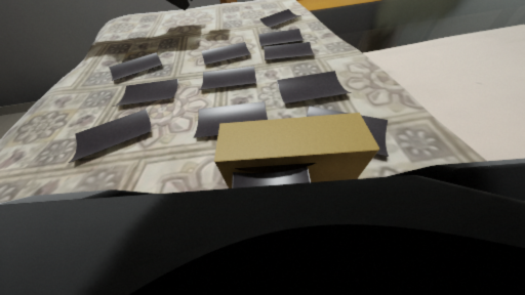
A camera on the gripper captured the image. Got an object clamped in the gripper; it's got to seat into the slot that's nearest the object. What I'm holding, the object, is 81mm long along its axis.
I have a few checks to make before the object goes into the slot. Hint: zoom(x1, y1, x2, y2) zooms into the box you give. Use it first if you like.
zoom(180, 90, 350, 260)
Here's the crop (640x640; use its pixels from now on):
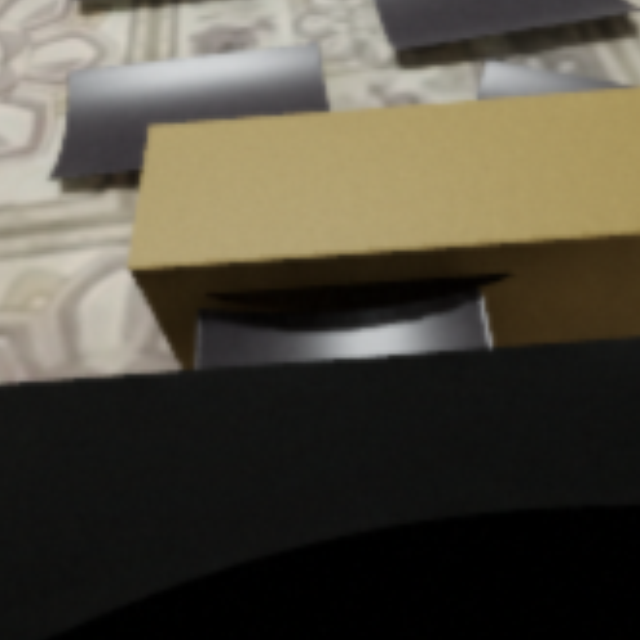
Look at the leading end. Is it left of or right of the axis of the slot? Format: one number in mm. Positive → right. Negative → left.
-3.7
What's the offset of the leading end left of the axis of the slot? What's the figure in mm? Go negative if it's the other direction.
+3.7
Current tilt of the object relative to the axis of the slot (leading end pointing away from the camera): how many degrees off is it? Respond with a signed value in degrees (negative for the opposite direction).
-7.6
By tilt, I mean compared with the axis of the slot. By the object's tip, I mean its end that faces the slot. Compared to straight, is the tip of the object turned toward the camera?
Yes
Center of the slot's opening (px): (359, 298)
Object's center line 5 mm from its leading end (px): (340, 331)
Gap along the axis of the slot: 1.0 mm
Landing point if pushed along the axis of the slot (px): (338, 299)
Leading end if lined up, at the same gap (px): (360, 303)
